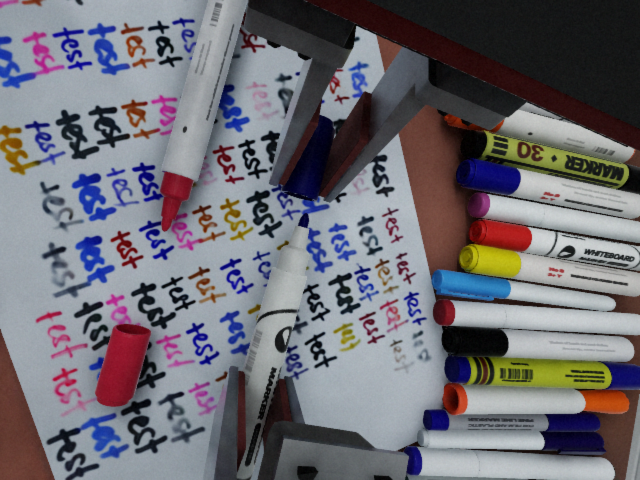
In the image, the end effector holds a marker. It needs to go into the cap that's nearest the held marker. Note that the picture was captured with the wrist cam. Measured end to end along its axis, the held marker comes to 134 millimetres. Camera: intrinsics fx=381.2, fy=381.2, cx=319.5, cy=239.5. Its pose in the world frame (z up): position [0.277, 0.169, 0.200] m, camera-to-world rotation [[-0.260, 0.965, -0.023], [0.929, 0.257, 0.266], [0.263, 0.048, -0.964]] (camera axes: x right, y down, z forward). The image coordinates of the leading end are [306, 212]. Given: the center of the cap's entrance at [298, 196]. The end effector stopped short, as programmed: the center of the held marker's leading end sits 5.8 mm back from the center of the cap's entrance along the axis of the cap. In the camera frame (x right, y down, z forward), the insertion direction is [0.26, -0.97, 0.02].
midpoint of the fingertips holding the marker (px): [253, 396]
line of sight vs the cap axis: 84°
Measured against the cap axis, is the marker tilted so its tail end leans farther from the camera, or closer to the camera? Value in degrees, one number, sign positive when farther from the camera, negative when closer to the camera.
-2
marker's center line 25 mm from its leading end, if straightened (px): [291, 267]
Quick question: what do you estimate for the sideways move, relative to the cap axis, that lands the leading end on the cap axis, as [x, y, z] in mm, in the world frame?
[0.0, -5.4, 0.7]
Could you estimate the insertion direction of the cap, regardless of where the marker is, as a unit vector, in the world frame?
[-1.00, 0.00, 0.01]
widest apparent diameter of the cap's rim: 31 px
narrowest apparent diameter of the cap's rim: 4 px
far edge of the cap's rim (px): [298, 198]
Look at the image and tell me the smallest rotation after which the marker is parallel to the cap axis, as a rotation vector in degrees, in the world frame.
[0, 2, 1]
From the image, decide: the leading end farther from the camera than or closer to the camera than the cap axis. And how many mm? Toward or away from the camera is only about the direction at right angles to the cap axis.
Can't tell exactly from this view: somewhere between 0 mm and 16 mm farther. I'd look again from closer, or from another side.
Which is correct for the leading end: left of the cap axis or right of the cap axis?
right
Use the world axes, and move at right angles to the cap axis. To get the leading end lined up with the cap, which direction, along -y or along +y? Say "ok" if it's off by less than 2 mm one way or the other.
-y
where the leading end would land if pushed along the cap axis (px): [310, 199]
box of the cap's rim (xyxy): [283, 191, 314, 200]
